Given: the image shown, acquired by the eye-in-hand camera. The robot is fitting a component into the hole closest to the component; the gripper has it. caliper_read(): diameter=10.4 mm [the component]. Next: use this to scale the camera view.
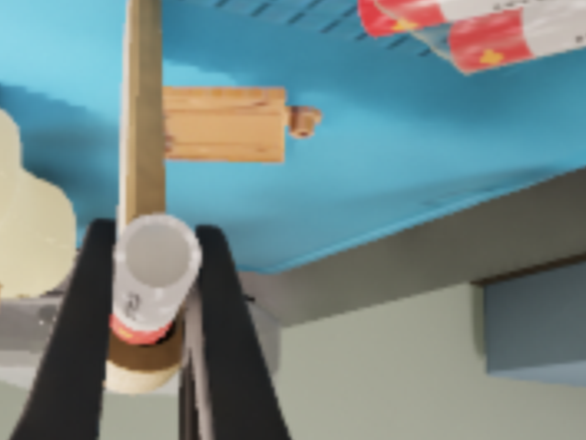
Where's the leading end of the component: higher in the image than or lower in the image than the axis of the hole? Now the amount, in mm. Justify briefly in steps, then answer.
Leading end at (139, 313), hole at (145, 305)
Gap along the axis ≈ 0.2 mm
Pushed straight in, it lands at (139, 313)
Its miss has a component of 8.4 px toward the bottom of the picture
Scale that way ≈ 6.12 px/mm
Offset = 8.4 / 6.12 = 1.4 mm
=> Lower, 1.4 mm
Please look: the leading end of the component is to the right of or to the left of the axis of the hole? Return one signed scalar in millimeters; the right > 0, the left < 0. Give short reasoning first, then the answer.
Leading end at (139, 313), hole at (145, 305)
Gap along the axis ≈ 0.2 mm
Pushed straight in, it lands at (139, 313)
Its miss has a component of 6.1 px to the left
Scale that way ≈ 6.16 px/mm
Offset = 6.1 / 6.16 = 1.0 mm
=> -1.0
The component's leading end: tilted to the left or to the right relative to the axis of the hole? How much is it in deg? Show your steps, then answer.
Leading end at (139, 313)
30 mm back along its center line: (151, 277)
If it were straight, that would be at (152, 278)
The difference has a component of 1.1 px to the left
At about 7.5 px/mm, that's 1.1 / 7.5 = 0.1 mm
Its back end leans asin(0.1 / 30) = 0° that way
=> 0°
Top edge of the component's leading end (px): (140, 282)
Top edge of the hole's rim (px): (146, 265)
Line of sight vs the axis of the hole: 10°
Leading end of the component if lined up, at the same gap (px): (146, 305)
